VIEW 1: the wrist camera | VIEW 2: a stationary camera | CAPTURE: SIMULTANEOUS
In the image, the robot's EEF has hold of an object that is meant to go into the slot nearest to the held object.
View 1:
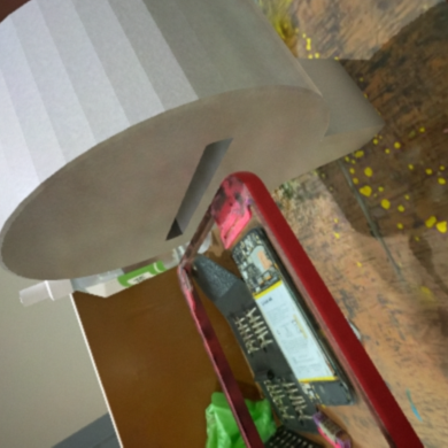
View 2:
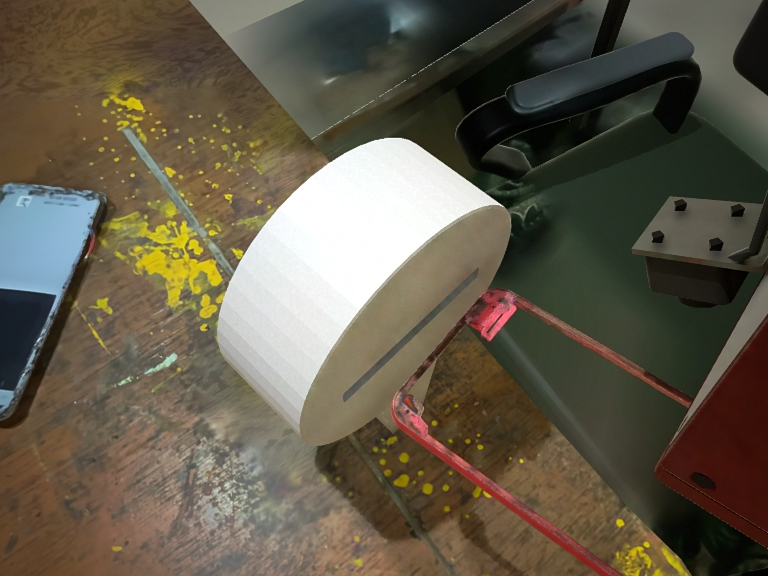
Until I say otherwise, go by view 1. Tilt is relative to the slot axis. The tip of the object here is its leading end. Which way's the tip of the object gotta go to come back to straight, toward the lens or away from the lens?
Toward
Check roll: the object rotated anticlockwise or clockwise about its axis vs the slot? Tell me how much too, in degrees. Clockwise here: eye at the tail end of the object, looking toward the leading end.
5° clockwise
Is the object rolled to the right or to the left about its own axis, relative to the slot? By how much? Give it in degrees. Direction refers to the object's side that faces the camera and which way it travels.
5° right
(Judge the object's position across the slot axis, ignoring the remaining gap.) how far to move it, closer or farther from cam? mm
farther, 3.2 mm
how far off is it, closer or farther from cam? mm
closer, 3.2 mm
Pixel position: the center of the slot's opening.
(191, 201)
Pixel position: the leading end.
(203, 225)
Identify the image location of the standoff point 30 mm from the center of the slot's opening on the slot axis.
(228, 274)
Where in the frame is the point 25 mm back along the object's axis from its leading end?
(234, 290)
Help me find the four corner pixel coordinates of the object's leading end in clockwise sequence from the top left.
(226, 169), (242, 166), (187, 263), (175, 267)
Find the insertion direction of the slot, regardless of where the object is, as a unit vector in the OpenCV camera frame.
[-0.48, -0.82, 0.31]
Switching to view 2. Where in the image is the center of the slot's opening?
(414, 331)
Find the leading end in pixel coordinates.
(440, 343)
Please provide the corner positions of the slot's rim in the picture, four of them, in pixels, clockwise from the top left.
(342, 395), (479, 265), (477, 276), (343, 403)
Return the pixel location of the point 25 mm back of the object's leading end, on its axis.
(494, 378)
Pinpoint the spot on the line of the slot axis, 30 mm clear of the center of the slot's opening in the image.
(471, 381)
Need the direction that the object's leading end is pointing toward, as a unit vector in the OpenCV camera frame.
[-0.78, -0.50, 0.37]
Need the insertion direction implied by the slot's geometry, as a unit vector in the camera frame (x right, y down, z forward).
[-0.71, -0.60, 0.36]
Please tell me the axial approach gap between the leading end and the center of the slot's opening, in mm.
11.3
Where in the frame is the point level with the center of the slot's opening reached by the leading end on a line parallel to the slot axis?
(419, 325)
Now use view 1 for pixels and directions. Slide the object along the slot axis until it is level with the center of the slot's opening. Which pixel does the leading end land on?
(189, 198)
